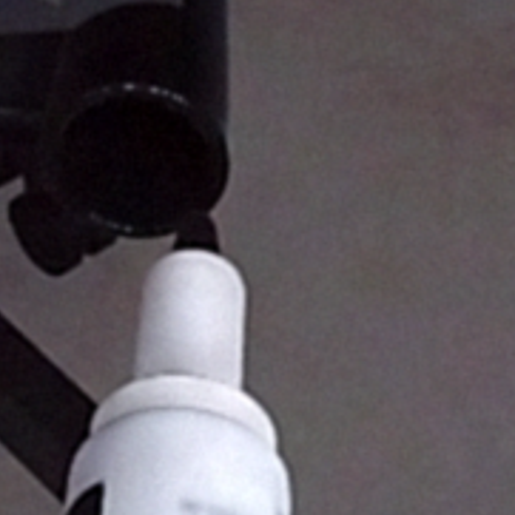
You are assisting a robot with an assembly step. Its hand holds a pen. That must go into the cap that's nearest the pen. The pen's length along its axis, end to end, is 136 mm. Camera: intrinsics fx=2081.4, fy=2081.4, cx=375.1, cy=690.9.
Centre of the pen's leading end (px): (198, 215)
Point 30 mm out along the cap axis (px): (108, 446)
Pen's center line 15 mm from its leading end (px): (188, 358)
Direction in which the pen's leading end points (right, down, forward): [0.00, -0.81, 0.58]
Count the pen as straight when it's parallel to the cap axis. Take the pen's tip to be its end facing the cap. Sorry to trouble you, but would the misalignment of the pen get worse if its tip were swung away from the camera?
No
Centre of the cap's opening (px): (134, 165)
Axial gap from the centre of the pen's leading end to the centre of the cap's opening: 3 mm
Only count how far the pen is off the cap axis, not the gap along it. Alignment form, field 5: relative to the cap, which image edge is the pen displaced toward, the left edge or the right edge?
Right edge
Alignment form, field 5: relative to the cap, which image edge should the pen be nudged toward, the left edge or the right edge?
Left edge
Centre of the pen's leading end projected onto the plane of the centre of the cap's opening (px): (200, 190)
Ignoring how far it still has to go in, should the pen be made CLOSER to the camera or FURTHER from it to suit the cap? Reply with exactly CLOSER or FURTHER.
CLOSER
